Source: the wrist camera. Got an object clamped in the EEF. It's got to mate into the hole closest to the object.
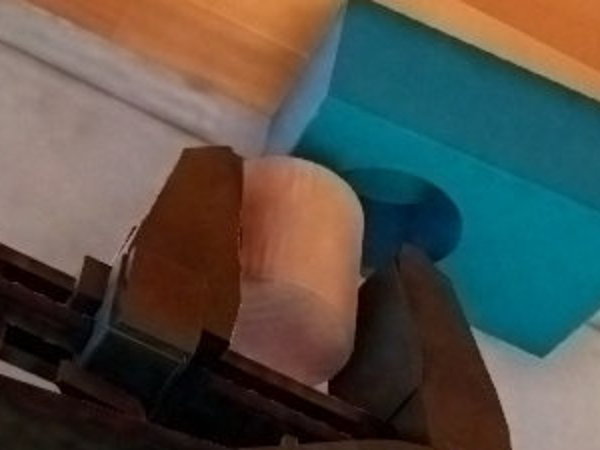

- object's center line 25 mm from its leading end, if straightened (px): (258, 327)
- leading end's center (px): (284, 213)
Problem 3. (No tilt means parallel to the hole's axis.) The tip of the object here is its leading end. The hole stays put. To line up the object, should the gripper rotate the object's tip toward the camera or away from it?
Rotate the tip 5.6° toward the camera.
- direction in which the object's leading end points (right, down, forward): [0.14, -0.62, 0.77]
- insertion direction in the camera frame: [0.20, -0.69, 0.70]
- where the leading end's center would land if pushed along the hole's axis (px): (292, 178)
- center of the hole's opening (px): (383, 221)
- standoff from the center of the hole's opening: 8.7 mm
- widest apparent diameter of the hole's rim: 158 px
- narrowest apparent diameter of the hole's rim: 101 px
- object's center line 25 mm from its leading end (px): (267, 319)
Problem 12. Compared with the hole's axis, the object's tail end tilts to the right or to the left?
right
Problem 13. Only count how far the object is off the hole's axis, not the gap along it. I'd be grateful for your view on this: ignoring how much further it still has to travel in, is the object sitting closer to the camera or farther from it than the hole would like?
closer
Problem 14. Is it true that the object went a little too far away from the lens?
No
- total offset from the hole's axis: 19.4 mm
